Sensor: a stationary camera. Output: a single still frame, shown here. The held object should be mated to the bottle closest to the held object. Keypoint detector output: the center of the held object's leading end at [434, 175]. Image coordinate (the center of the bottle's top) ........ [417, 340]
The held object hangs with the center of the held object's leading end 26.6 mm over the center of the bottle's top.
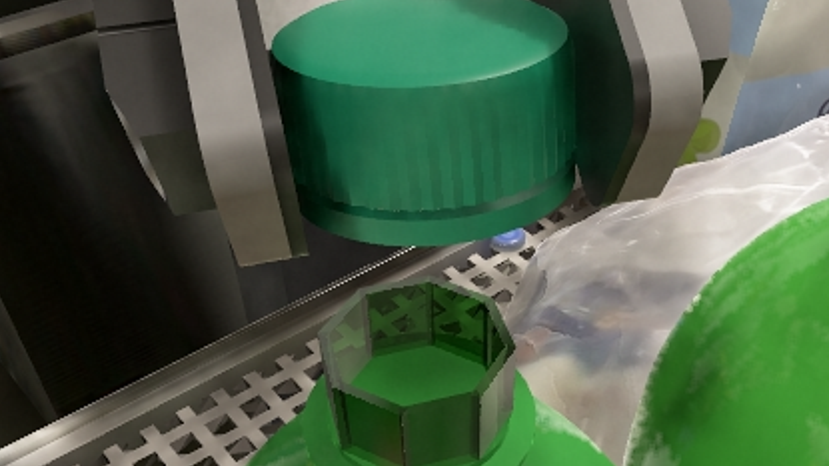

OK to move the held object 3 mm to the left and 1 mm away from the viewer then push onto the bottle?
No. Tilt the held object's top 2.9 degrees to the right and 9.5 degrees toward the viewer, pivoting on its lower end. Then make that move, and slide it straight on.
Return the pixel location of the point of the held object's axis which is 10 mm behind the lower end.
[426, 87]
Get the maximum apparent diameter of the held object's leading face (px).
286
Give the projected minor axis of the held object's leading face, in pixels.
126
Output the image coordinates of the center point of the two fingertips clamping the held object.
[446, 132]
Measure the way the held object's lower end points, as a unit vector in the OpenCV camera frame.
[0.02, 0.80, 0.60]
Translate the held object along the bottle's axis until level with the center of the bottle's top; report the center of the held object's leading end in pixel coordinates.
[439, 344]
